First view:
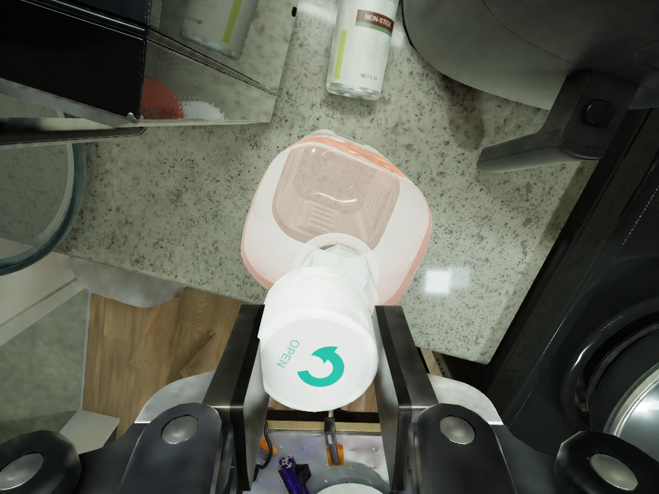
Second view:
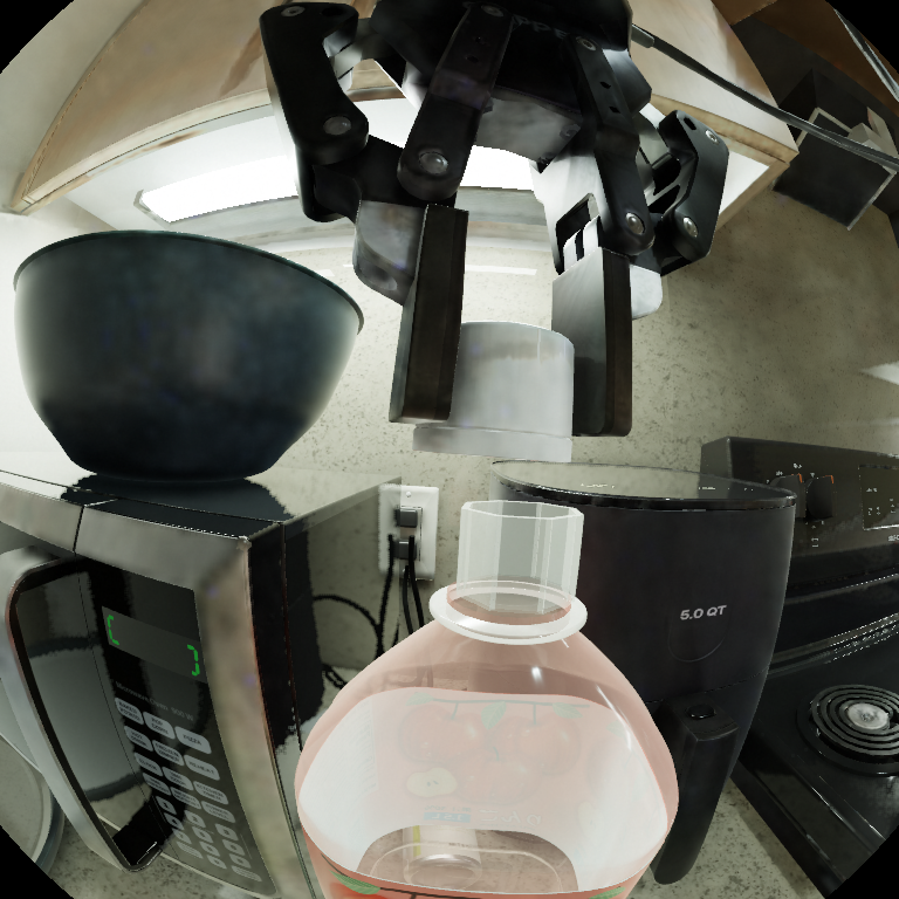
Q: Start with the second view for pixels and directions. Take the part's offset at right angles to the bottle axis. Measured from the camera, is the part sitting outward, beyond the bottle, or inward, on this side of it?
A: Inward
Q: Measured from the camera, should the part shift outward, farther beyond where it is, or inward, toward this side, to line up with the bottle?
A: Outward
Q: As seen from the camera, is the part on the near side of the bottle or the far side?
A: near
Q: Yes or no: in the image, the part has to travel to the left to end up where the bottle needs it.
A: No
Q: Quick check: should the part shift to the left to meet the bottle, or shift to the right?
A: It should shift to the right.
